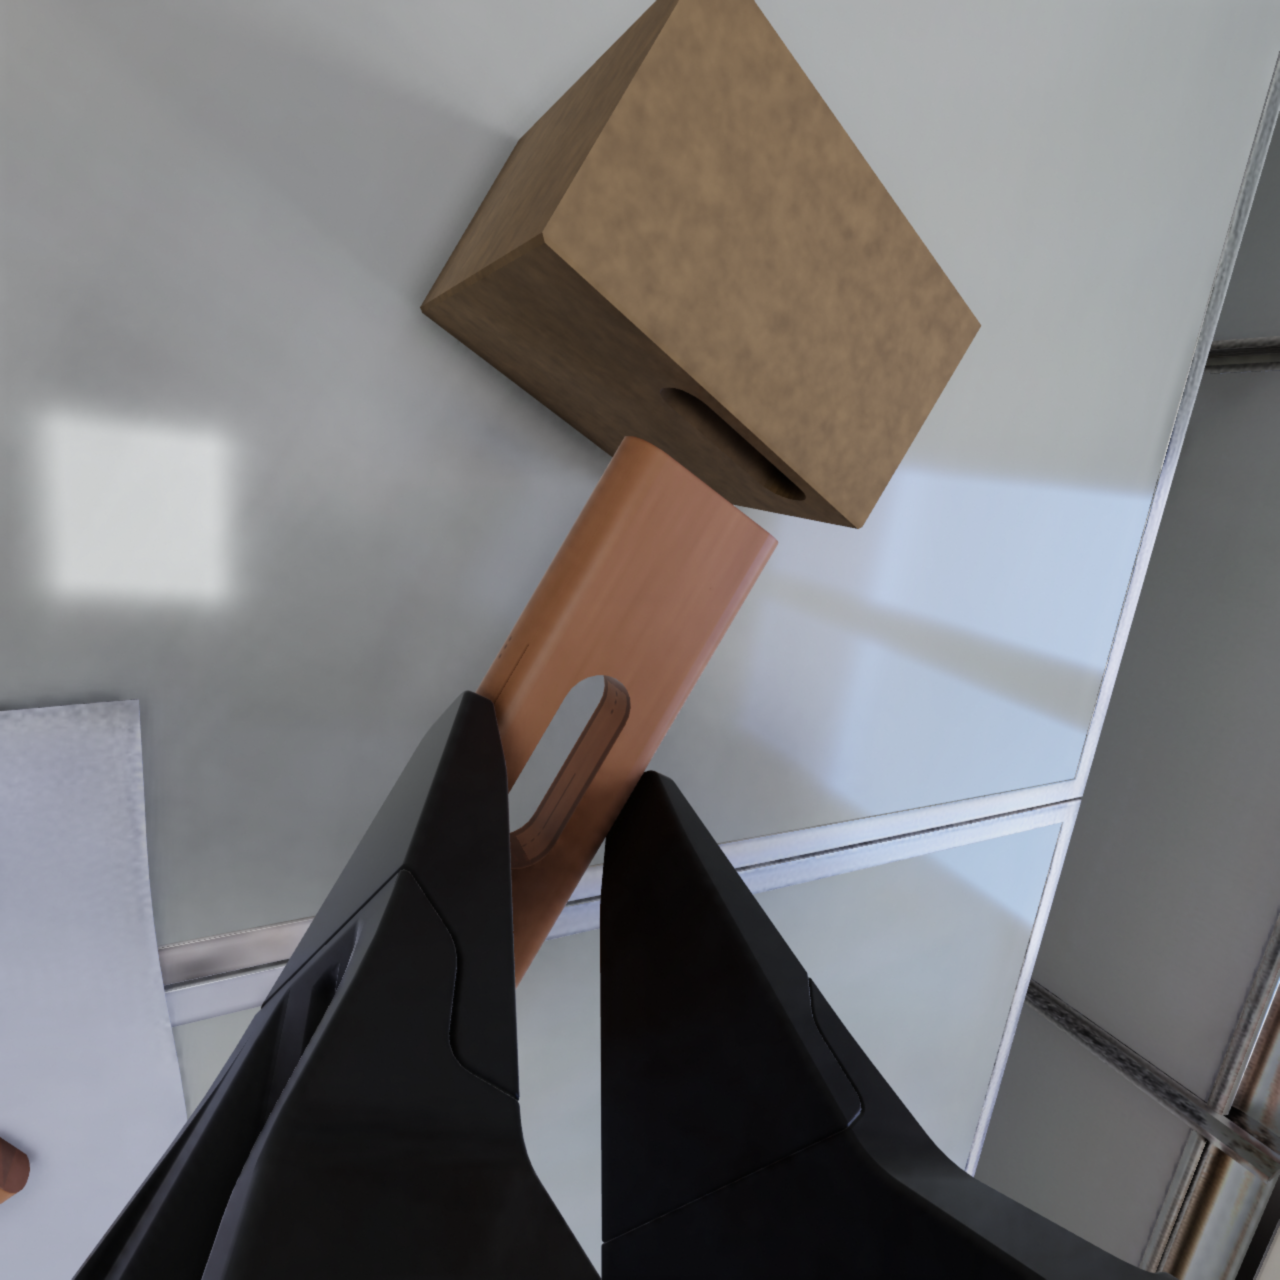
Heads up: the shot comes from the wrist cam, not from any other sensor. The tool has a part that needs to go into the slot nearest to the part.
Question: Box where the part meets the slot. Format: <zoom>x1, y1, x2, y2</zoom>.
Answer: <zoom>270, 280, 1000, 1010</zoom>
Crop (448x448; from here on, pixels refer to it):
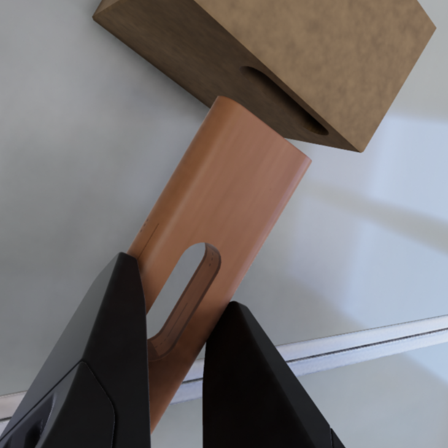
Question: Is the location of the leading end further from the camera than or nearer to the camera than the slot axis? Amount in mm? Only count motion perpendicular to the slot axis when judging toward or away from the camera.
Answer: 6.5 mm nearer
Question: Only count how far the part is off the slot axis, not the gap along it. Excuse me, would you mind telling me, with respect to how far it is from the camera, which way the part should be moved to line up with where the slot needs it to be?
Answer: Farther from the camera
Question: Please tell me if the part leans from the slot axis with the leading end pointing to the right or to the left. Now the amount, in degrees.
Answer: 0.2 degrees left
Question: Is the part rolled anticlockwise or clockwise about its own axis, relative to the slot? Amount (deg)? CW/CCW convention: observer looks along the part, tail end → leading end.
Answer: 2.1 degrees anticlockwise
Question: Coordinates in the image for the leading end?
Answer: [266, 131]
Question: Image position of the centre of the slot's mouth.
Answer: [285, 103]
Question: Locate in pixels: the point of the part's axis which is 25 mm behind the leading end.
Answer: [212, 222]
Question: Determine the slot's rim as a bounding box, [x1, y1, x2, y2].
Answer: [239, 66, 328, 135]
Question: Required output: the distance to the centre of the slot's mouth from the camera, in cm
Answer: 11.3 cm
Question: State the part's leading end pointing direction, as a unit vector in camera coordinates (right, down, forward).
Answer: [0.51, -0.86, -0.01]
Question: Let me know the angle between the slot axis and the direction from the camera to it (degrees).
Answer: 73.2
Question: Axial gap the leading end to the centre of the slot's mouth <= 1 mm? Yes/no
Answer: No
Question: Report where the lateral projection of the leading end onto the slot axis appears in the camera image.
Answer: [265, 137]
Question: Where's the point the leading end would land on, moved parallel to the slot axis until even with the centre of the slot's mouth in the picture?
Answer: [288, 94]
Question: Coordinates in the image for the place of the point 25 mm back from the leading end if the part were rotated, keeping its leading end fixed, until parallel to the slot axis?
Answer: [212, 222]
